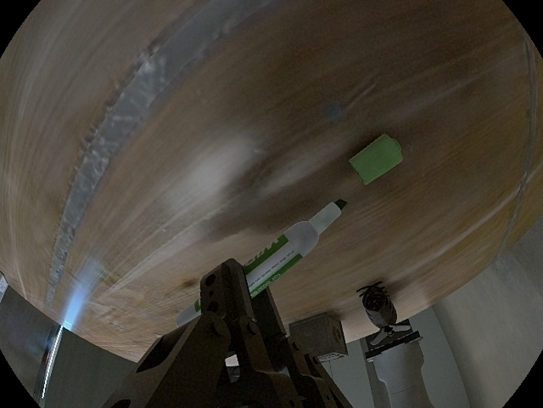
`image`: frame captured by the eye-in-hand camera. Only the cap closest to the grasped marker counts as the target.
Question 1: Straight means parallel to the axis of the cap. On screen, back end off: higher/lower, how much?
Lower, 7°
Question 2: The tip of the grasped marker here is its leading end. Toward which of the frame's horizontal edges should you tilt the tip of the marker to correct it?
Toward the bottom edge
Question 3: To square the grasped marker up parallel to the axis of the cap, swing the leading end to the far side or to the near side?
near side
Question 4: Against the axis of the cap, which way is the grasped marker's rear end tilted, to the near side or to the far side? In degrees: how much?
near side, 20°
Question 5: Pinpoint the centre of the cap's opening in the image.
(357,172)
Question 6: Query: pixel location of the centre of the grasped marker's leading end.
(346,200)
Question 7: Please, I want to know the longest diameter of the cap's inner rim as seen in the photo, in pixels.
26 px
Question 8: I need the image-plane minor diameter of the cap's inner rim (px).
1 px
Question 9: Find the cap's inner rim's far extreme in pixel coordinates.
(357,173)
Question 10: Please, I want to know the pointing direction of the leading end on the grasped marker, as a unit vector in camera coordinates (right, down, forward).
[0.77, -0.64, 0.00]
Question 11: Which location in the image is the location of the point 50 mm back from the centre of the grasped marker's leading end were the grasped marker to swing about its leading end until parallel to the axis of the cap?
(274,246)
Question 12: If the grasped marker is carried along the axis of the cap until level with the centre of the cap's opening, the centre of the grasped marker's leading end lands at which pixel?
(366,186)
